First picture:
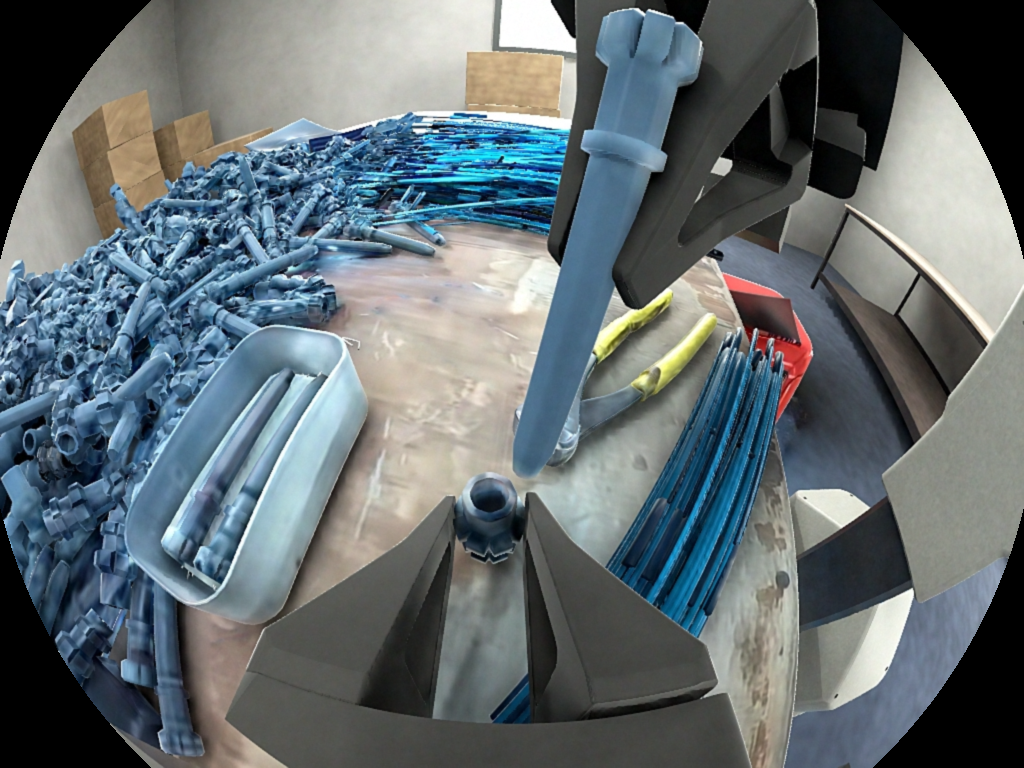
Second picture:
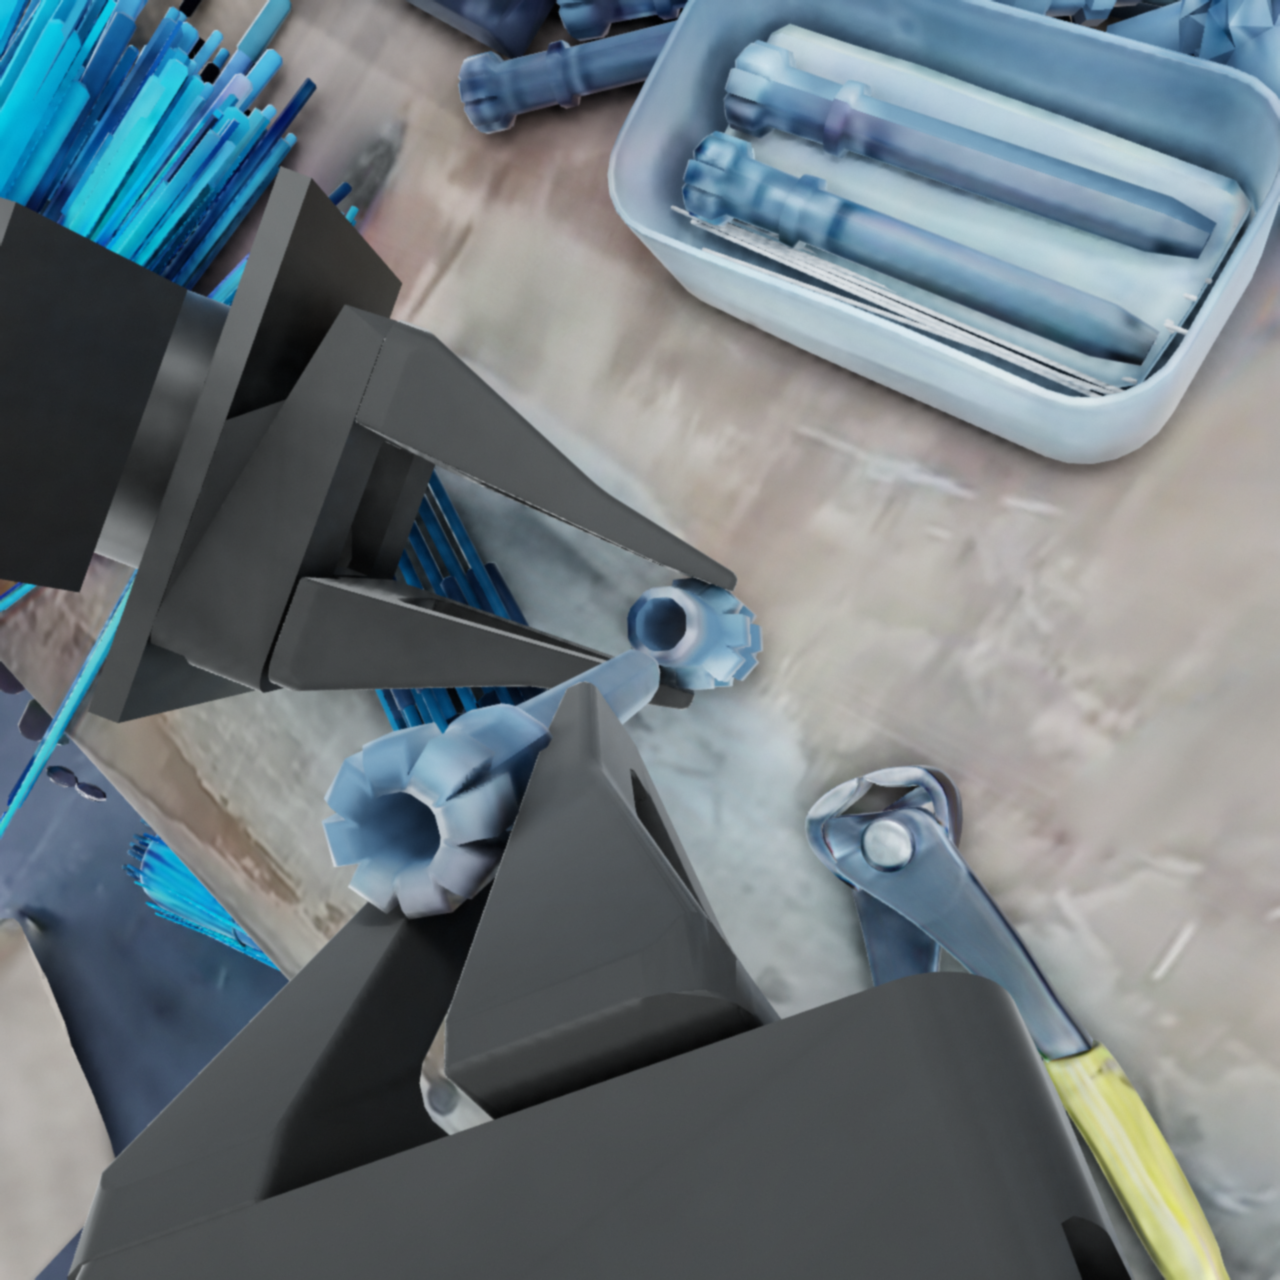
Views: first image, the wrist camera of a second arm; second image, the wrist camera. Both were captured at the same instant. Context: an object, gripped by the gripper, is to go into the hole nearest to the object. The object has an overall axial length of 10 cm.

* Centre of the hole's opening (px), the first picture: (489, 494)
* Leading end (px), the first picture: (525, 469)

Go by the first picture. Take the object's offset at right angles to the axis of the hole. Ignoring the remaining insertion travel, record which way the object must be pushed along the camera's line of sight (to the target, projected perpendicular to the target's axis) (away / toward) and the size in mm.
Toward, 4.1 mm
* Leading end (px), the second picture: (641, 670)
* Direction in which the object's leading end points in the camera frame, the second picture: [0.23, -0.12, 0.97]
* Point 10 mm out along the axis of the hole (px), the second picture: (640, 618)
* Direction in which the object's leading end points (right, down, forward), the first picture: [-0.21, 0.82, 0.54]
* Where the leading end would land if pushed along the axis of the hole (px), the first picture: (522, 484)
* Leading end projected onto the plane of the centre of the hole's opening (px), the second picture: (659, 674)
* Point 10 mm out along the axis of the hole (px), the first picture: (489, 477)

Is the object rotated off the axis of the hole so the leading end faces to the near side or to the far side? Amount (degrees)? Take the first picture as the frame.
14.1 degrees to the near side
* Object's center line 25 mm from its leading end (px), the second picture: (606, 694)
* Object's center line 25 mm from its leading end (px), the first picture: (552, 390)
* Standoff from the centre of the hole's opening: 8.7 mm
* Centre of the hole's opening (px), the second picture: (660, 624)
